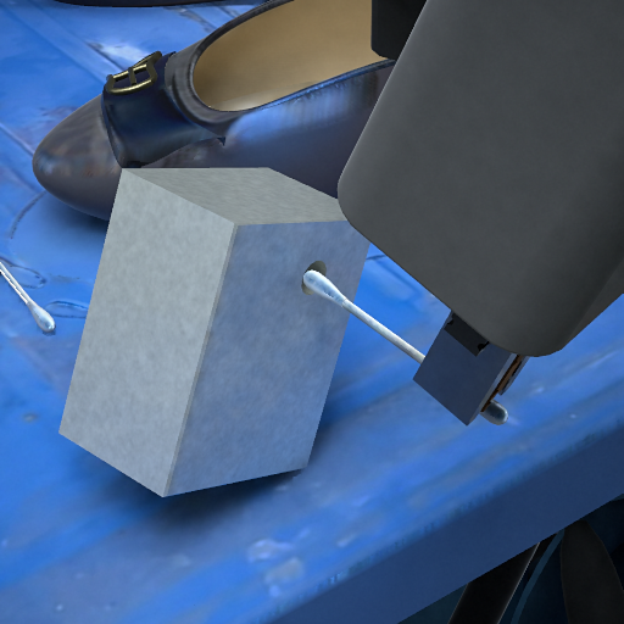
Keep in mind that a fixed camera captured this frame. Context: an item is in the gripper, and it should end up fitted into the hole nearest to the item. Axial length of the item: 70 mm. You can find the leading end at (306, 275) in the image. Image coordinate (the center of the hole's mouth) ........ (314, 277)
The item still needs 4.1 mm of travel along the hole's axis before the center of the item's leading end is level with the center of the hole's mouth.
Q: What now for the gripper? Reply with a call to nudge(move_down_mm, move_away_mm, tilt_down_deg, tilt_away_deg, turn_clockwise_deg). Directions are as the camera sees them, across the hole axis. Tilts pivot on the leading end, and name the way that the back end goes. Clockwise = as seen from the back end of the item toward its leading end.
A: nudge(-0.3, 9.2, -7, 8, 0)
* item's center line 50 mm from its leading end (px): (442, 374)
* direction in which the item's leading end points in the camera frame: [-0.60, -0.45, 0.67]
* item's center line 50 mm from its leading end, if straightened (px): (473, 357)
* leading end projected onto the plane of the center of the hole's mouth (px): (294, 269)
